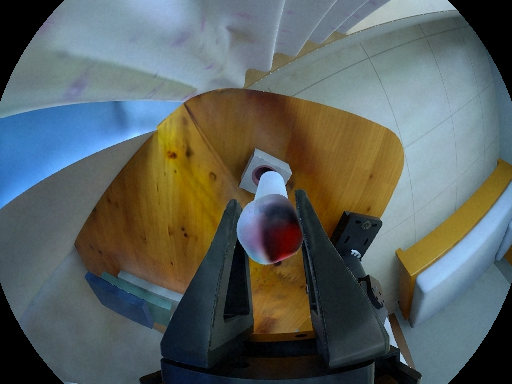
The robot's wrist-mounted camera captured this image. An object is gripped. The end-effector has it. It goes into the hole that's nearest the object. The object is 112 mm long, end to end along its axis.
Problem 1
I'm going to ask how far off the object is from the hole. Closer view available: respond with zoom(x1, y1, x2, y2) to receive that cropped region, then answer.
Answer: zoom(210, 120, 330, 240)
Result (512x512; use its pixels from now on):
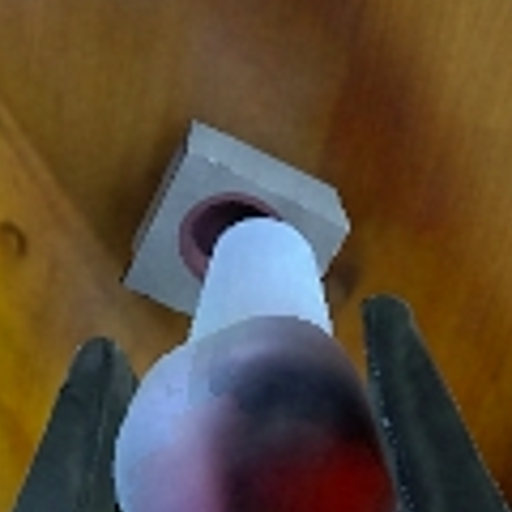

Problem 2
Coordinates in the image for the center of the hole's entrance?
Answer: (234, 243)

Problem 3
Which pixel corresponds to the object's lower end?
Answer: (263, 267)

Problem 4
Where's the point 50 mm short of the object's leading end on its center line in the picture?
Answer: (265, 336)

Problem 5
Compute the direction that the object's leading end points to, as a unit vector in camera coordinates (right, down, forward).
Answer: [0.08, -0.29, 0.96]

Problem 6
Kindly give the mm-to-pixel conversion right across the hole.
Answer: 3.6

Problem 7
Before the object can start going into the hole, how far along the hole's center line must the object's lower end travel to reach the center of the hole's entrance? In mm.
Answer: Can't tell exactly from this far: probably 20 to 43 mm. A closer look would settle it.

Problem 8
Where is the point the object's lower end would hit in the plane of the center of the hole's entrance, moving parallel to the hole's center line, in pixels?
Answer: (258, 218)

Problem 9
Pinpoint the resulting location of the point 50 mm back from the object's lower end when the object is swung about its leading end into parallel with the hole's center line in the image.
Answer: (274, 380)

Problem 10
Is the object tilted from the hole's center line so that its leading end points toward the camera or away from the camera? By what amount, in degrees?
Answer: Away, 9.7°

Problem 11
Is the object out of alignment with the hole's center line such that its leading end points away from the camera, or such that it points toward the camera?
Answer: Away

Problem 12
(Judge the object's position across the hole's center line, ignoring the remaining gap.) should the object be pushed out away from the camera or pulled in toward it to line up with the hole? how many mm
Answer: pushed out away from the camera, 7.2 mm

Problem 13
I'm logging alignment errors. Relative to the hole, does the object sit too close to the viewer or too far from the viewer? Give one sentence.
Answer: It sits too close to the viewer.
